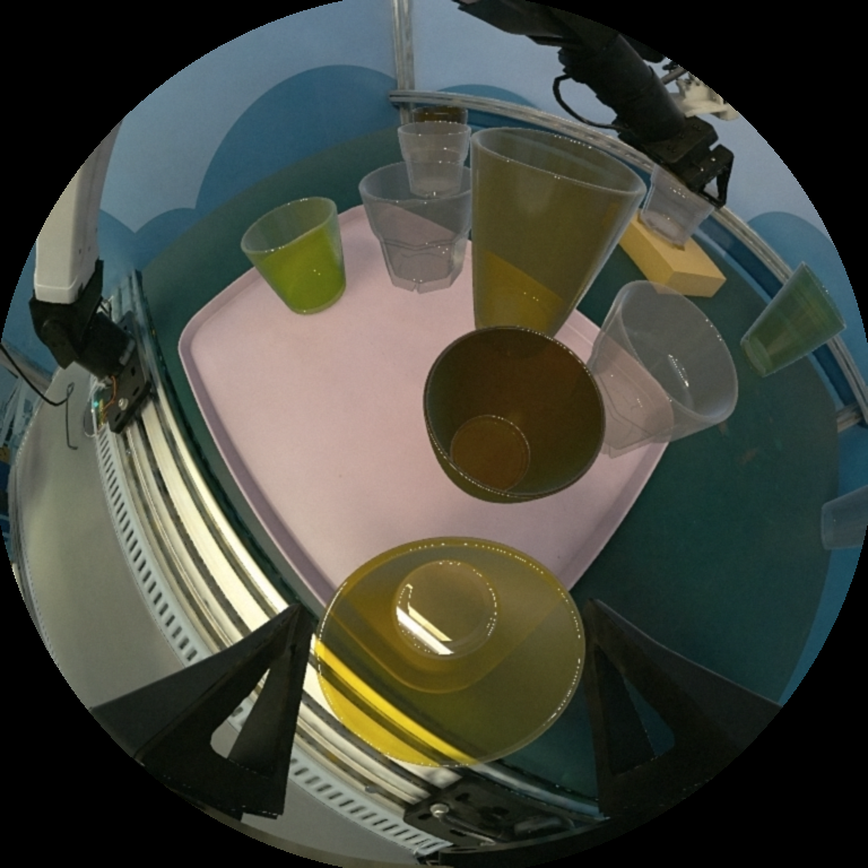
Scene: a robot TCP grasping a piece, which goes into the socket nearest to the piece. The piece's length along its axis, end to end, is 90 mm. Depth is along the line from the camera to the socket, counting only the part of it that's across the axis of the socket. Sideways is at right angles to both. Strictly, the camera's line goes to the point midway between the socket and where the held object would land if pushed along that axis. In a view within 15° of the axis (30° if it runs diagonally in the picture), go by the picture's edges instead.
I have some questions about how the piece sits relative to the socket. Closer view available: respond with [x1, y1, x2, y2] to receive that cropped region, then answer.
[610, 170, 730, 290]
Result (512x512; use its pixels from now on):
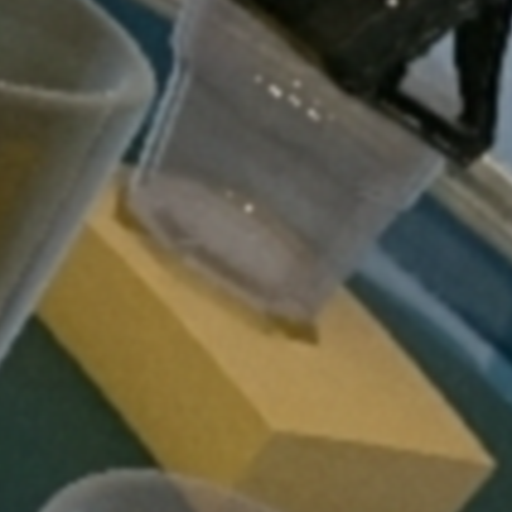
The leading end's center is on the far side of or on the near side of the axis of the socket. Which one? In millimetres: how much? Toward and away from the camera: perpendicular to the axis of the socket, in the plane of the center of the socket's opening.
Unclear from this view: somewhere between 0.0 mm and 21.0 mm to the far side. A closer look or another angle would help.
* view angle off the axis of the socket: 71°
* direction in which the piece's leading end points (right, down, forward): [0.00, 0.34, 0.94]
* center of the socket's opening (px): (218, 262)
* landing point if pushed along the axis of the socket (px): (217, 256)
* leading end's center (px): (221, 250)
